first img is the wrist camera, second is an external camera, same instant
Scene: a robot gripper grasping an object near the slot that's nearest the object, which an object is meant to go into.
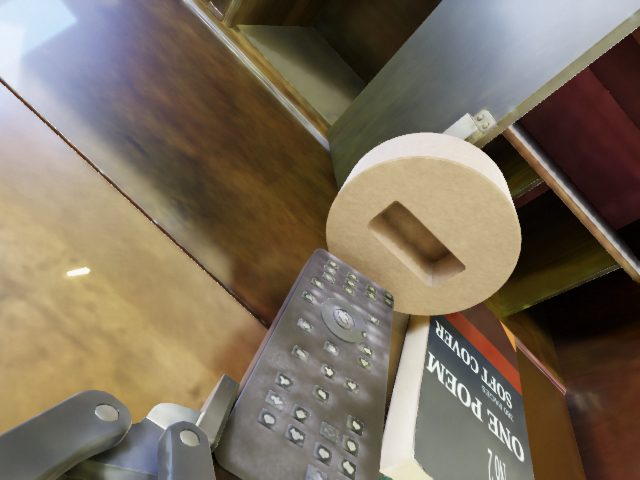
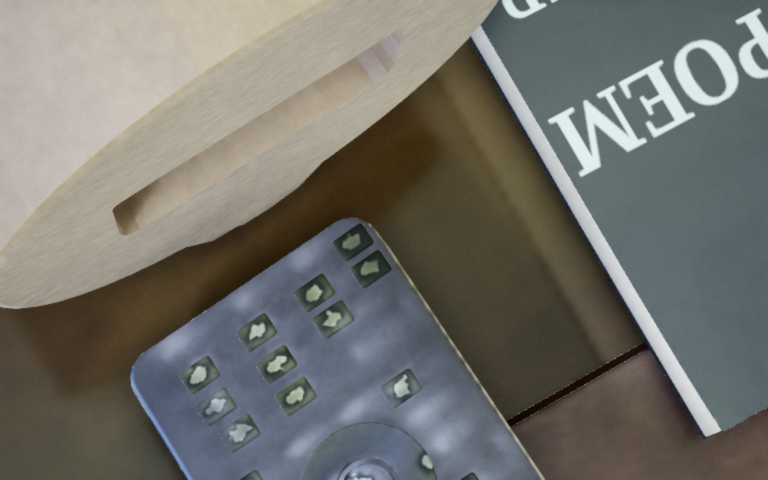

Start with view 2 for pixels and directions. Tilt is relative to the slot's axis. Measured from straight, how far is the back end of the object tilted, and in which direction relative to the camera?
7°, toward the camera

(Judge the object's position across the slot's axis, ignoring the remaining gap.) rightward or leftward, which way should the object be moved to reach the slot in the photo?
rightward

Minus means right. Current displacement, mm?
19 mm

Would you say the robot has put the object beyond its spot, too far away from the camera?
Yes

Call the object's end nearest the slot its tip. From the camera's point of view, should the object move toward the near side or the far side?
Toward the near side.

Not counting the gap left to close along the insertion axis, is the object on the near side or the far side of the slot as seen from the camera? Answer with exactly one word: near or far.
far
